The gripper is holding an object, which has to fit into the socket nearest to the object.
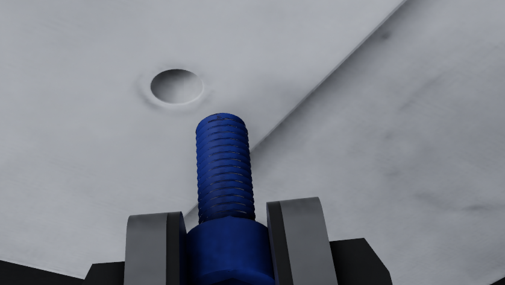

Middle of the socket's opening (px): (176,87)
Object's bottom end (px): (221,129)
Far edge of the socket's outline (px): (177,104)
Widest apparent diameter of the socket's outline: 51 px
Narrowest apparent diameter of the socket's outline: 34 px
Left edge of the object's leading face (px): (195,130)
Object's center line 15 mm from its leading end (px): (226,210)
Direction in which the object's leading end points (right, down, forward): [-0.03, -0.76, 0.65]
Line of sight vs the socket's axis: 47.9°
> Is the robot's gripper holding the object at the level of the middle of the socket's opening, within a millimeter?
No
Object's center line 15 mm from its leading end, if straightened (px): (225,211)
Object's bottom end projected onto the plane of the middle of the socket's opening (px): (218,67)
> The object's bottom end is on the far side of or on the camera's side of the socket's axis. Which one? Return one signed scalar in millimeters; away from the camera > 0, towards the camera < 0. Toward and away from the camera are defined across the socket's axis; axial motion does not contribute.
-4.9
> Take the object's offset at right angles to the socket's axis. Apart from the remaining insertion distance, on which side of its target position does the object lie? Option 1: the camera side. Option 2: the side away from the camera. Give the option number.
1
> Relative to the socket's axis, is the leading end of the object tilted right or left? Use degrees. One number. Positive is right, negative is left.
-0.7
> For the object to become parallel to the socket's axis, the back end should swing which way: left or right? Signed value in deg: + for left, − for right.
0.7
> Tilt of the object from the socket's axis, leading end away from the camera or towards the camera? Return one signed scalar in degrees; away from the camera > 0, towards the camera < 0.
0.8
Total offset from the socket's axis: 8.8 mm
